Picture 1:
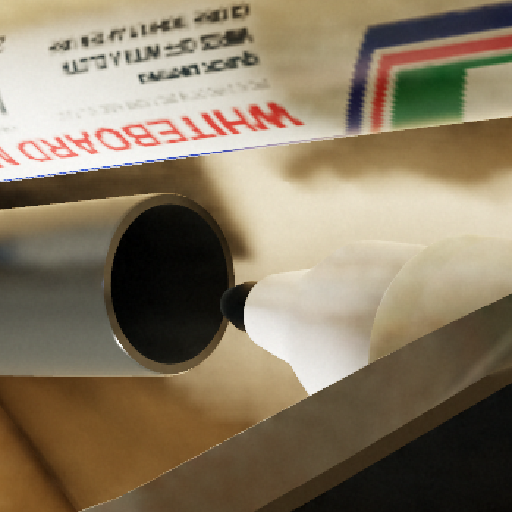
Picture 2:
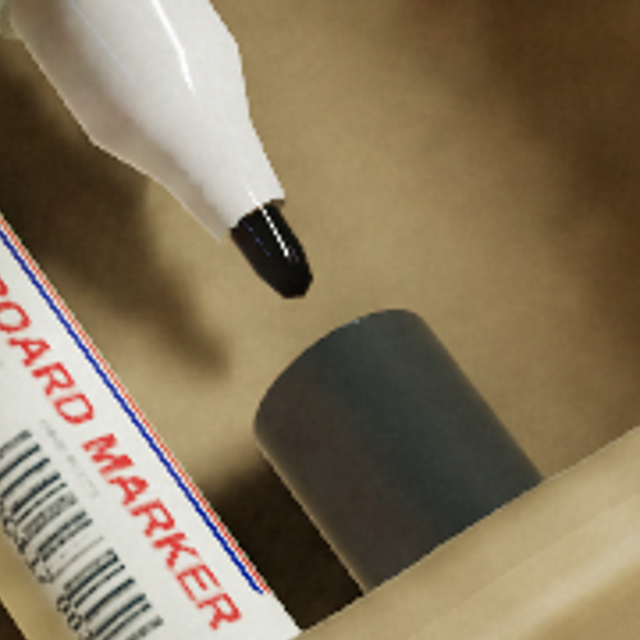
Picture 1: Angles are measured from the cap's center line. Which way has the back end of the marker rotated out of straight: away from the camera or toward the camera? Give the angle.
Toward the camera, 13°

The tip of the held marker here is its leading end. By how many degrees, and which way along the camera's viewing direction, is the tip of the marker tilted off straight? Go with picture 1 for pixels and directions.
13° away from the camera

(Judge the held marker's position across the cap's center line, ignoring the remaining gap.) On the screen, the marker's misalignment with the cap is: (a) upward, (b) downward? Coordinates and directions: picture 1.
(b) downward

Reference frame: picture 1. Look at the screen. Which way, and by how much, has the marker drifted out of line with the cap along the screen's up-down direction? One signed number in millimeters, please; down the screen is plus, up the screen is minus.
+2 mm

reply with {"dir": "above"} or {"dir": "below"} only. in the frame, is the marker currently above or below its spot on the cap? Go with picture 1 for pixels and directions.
{"dir": "below"}

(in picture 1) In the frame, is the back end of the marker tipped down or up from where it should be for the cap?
down
